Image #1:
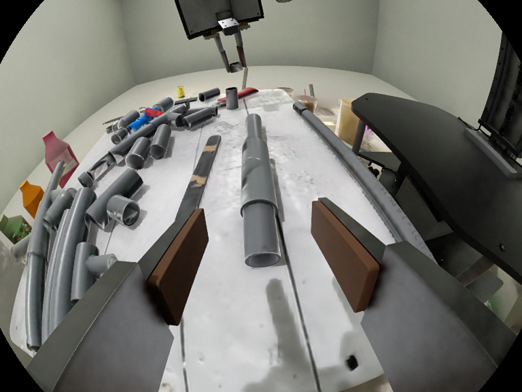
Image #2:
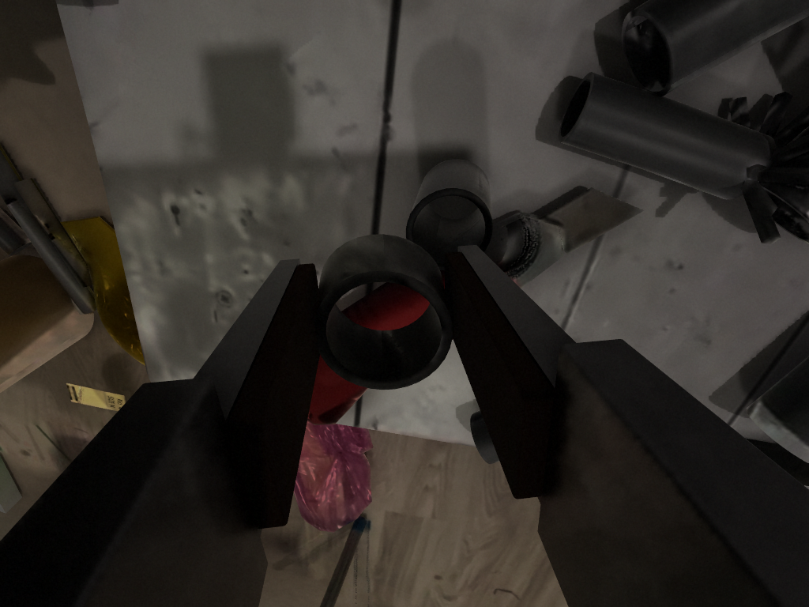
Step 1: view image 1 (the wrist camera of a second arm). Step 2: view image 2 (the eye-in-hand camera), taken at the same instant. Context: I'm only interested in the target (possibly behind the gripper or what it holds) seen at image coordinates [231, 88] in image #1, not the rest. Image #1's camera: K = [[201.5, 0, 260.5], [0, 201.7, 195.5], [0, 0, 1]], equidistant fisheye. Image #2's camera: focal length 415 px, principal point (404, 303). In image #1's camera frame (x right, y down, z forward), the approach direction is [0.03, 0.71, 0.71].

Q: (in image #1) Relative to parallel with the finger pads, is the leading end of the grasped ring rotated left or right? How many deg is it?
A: Unclear from this view: probably between 7° left and 21° right. I'd look again from closer, or from another side.
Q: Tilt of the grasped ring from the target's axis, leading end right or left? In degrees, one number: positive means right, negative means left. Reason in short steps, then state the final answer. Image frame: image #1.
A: Leading end at (236, 71)
10 mm back along its center line: (235, 66)
If it were straight, that would be at (236, 66)
The difference has a component of 0.9 px left
At about 0.5 px/mm, that's 0.9 / 0.5 = 1.8 mm
Its rear end leans asin(1.8 / 10) = 10° that way, so its leading end points right
Answer: 10
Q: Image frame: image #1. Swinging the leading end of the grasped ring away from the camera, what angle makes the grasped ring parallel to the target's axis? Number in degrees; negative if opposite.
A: -1
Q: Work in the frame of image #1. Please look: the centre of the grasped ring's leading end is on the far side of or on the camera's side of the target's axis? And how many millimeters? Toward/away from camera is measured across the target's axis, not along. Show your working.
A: Image #1: leading end at (236, 71), target at (231, 88)
Image #2: leading end at (382, 287), target at (448, 231)
Let g be the gap along the axis, d the offset away from image #1's camera, and s the offset to the right in image #1
s ≈ 13.9 mm
In image #1 it looks 36.1 mm out along the axis: 0.97 g + 0.24 d = 36.1
In image #2 it looks 12.2 mm out along the axis: 0.34 g + 0.93 d - 0.16 s = 12.2
Solving: g = 36.7 mm, d = 2.1 mm
Answer: 2.1 mm to the far side
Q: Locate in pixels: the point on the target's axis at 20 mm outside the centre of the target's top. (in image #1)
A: (230, 79)
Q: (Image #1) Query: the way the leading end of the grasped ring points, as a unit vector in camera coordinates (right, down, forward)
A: [0.20, 0.66, 0.72]
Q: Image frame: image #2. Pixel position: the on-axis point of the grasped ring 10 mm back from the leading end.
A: (383, 311)
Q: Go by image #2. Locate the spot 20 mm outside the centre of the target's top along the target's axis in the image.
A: (448, 259)
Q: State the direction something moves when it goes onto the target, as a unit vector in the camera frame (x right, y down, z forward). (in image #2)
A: [0.10, -0.49, 0.86]
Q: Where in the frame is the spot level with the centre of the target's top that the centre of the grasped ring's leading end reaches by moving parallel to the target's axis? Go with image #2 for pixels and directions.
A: (400, 230)
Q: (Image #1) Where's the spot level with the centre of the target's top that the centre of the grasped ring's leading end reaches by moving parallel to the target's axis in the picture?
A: (238, 87)
